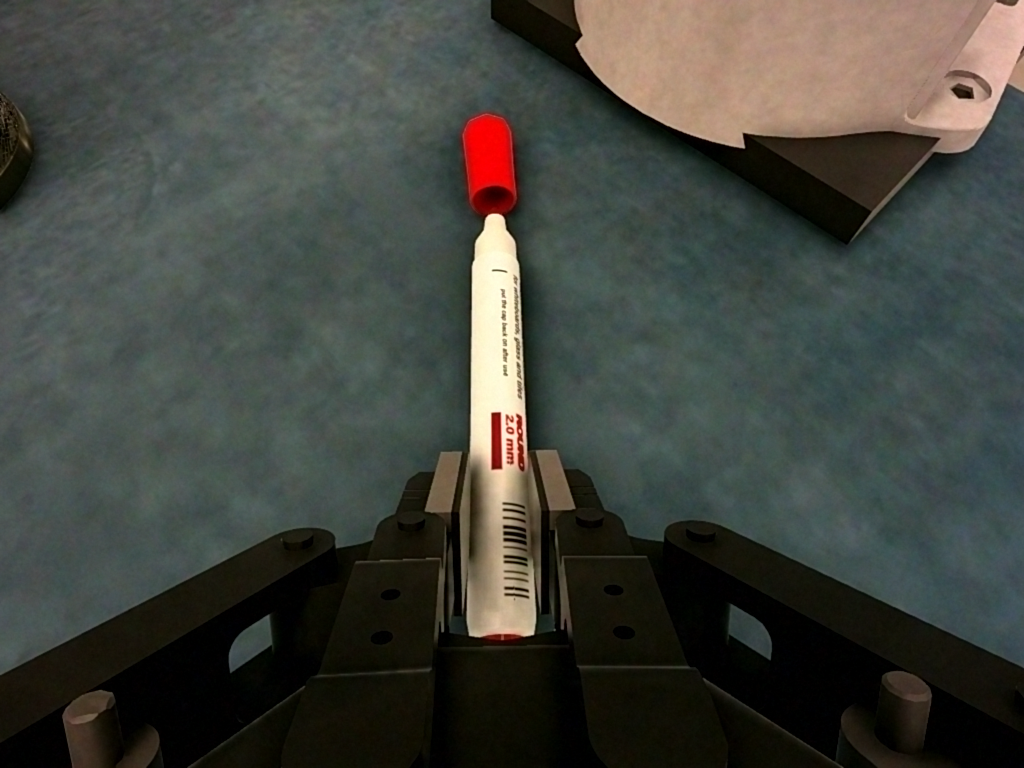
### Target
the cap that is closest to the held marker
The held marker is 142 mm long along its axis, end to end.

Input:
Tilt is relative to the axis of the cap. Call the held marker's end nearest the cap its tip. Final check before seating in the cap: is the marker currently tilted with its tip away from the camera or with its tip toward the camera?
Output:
It is tilted with its tip 5° away from the camera.

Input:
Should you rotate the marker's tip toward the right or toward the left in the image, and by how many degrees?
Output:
Toward the left, 3°
